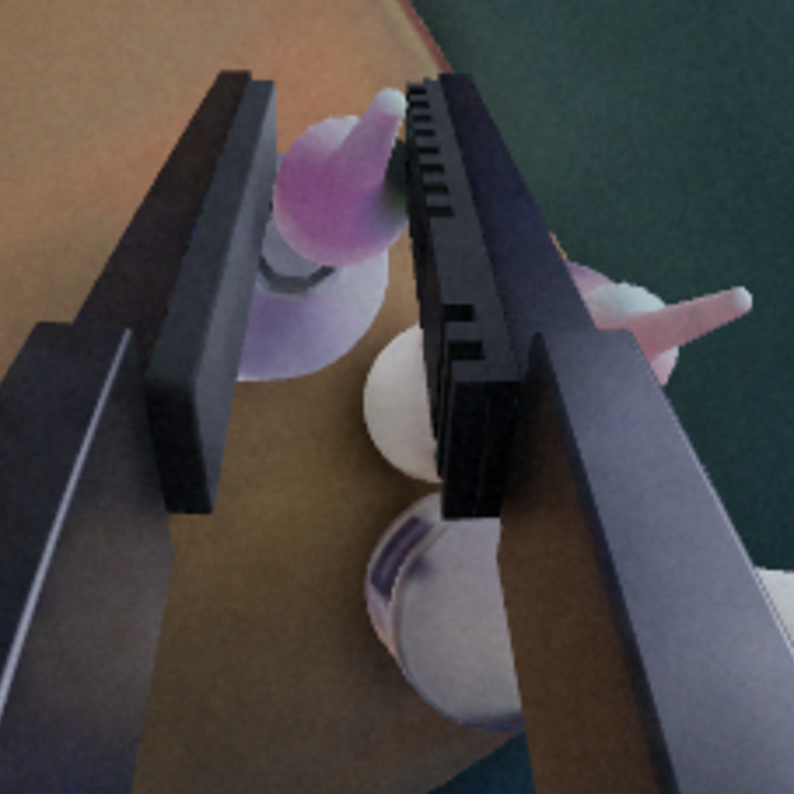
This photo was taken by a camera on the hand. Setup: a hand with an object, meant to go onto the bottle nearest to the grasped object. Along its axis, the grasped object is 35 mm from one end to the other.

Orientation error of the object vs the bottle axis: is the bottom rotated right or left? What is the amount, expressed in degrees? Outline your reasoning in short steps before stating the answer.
Bottom at (337, 203)
30 mm back along its center line: (376, 119)
If it were straight, that would be at (383, 124)
The difference has a component of 6.8 px left
At about 10.87 px/mm, that's 6.8 / 10.87 = 0.6 mm
Its rear end leans asin(0.6 / 30) = 1° that way, so its bottom points right
Answer: Right, 1°
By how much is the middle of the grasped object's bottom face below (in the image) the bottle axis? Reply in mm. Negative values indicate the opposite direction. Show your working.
Bottom at (337, 203), bottle at (295, 239)
Gap along the axis ≈ 1.4 mm
Pushed straight on, it lands at (336, 206)
Its miss has a component of 35.3 px up in the image
Scale that way ≈ 7.81 px/mm
Offset = 35.3 / 7.81 = 4.5 mm
Answer: -4.5
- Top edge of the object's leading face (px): (339, 140)
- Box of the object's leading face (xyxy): [271, 140, 403, 269]
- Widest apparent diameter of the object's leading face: 133 px
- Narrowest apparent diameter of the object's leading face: 127 px
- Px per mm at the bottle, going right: 8.1
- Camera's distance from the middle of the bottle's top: 10.4 cm
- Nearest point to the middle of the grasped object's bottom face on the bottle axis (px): (296, 237)
